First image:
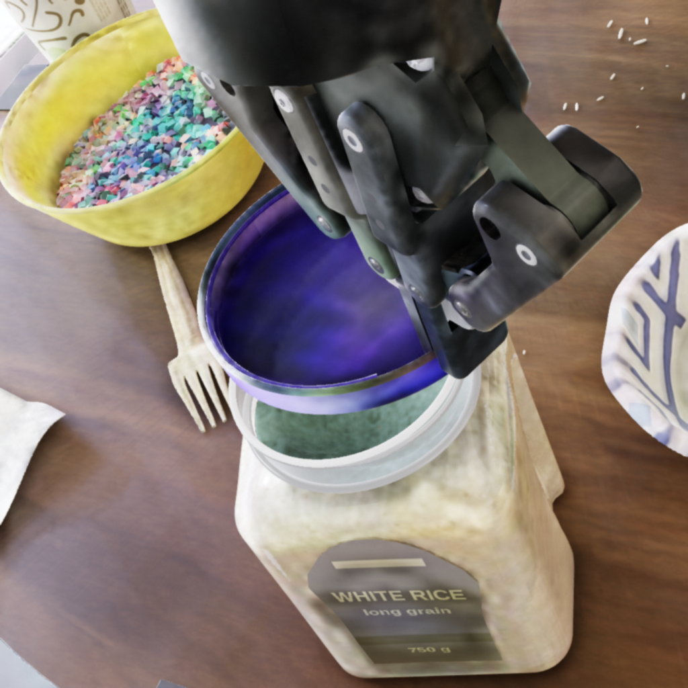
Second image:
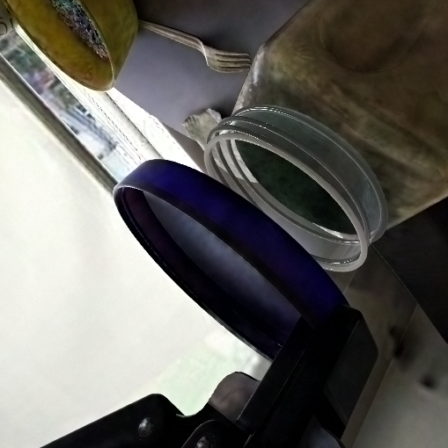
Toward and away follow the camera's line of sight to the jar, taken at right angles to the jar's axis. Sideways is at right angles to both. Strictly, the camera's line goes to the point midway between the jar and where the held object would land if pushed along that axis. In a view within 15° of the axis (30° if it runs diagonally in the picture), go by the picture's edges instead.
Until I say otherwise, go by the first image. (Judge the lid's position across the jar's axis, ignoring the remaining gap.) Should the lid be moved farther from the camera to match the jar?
Yes
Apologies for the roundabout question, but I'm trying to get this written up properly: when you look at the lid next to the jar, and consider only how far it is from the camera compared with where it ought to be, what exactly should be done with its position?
Move it farther from the camera
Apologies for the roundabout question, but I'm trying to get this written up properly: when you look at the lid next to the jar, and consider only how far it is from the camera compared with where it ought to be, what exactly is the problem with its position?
It's too close to the camera
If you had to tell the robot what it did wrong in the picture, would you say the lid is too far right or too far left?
I'd say it's too far right.
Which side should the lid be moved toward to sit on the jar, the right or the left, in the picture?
left
